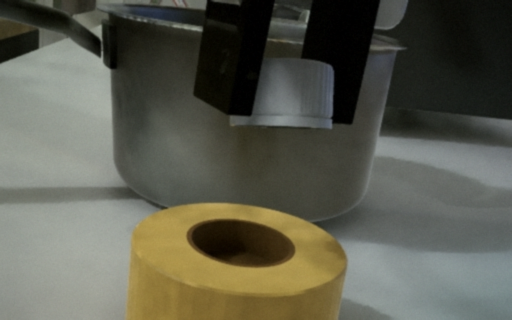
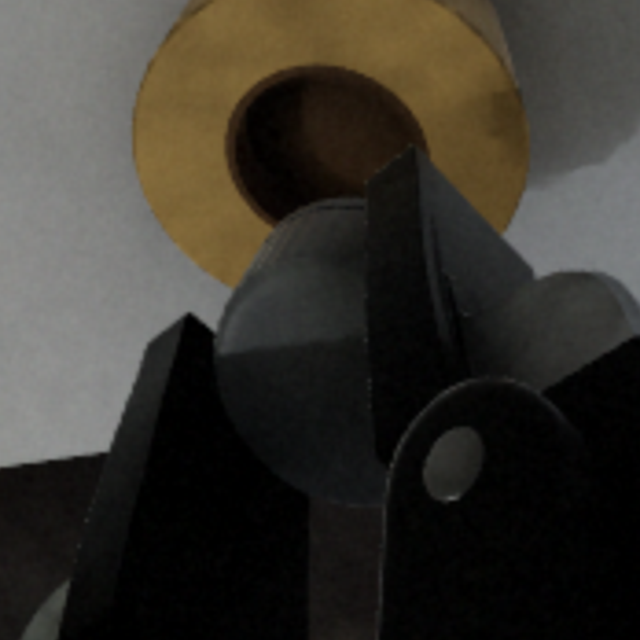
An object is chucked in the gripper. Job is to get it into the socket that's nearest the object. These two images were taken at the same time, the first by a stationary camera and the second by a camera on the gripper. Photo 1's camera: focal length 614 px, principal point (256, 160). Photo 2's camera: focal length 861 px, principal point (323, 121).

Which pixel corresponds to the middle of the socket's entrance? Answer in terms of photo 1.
(240, 241)

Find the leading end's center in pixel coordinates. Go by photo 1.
(280, 127)

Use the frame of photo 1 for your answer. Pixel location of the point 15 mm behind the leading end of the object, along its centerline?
(282, 71)

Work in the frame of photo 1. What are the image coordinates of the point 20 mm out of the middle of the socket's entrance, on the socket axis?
(249, 175)

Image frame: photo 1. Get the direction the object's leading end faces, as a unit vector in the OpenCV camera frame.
[-0.04, 1.00, 0.03]

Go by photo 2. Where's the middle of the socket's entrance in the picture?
(327, 161)

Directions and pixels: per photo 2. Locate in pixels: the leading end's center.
(363, 312)

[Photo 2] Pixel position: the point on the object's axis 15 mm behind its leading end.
(339, 378)

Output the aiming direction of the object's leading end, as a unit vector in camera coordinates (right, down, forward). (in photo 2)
[0.20, -0.24, 0.95]

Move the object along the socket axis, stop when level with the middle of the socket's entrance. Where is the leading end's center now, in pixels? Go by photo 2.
(371, 163)

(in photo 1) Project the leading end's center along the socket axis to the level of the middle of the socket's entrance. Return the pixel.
(263, 245)

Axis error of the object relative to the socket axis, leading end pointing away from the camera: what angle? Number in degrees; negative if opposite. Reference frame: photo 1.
-13.9

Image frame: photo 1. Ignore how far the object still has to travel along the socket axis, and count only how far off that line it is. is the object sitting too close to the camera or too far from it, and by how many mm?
too close to the camera, 1.2 mm

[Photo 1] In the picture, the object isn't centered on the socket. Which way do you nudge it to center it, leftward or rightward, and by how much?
Leftward, 6.7 mm

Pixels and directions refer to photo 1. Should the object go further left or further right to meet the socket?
left

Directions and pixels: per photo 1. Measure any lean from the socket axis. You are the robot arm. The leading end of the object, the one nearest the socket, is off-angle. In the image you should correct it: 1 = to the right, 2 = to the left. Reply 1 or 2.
2

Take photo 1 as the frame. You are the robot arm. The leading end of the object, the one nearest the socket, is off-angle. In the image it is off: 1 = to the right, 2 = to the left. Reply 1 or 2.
1
